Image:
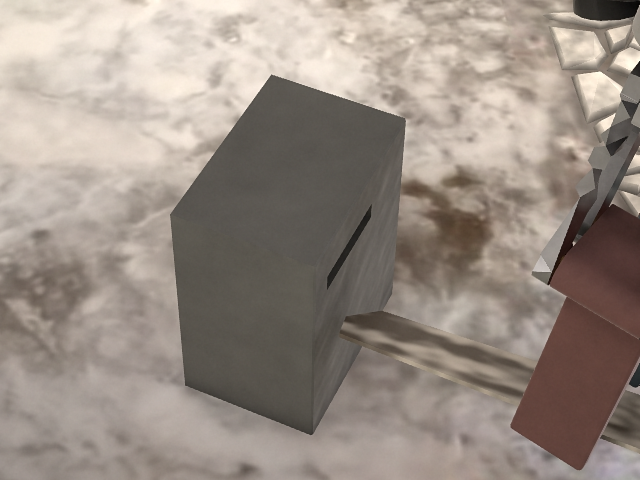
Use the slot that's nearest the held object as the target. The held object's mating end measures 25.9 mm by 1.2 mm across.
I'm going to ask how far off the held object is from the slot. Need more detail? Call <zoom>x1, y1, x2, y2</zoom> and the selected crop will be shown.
<zoom>220, 110, 590, 480</zoom>
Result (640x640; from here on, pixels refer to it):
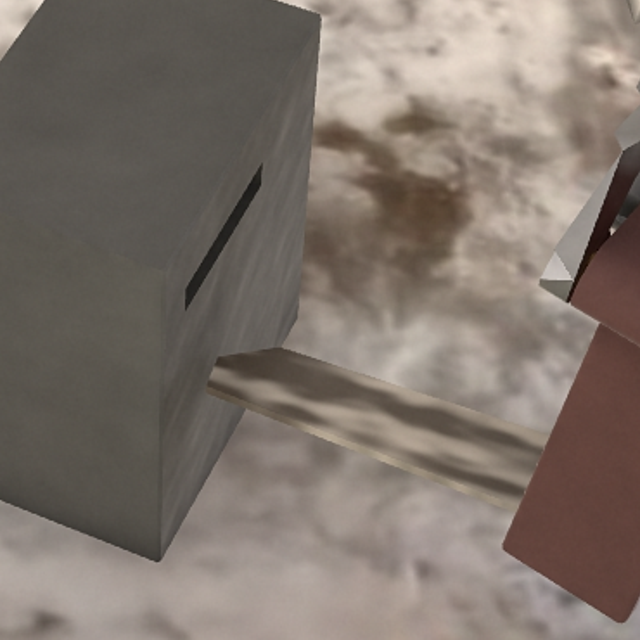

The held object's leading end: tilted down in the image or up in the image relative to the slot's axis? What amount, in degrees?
Down, 1.0 degrees

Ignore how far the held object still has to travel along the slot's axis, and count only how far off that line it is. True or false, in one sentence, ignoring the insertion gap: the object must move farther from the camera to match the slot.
False, it must not move farther from the camera.

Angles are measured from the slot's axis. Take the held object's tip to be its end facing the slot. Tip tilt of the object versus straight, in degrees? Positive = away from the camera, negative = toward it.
+11.9°

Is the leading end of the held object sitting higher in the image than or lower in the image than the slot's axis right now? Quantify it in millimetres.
Lower, 20 mm

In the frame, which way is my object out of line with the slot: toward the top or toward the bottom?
bottom

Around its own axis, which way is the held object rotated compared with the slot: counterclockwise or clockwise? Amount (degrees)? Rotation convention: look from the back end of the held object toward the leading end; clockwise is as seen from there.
Clockwise, 28.4 degrees
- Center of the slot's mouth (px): [224, 235]
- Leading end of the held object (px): [217, 360]
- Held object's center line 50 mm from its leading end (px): [489, 456]
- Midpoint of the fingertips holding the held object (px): [628, 496]
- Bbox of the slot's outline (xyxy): [184, 161, 262, 312]
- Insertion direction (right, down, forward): [-0.91, -0.32, 0.27]
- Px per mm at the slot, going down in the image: 6.1
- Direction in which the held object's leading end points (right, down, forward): [-0.84, -0.28, 0.46]
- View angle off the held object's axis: 64.4 degrees
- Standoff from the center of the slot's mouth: 4 mm
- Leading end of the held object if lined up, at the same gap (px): [248, 244]
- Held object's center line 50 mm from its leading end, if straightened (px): [502, 465]
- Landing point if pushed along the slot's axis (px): [193, 351]
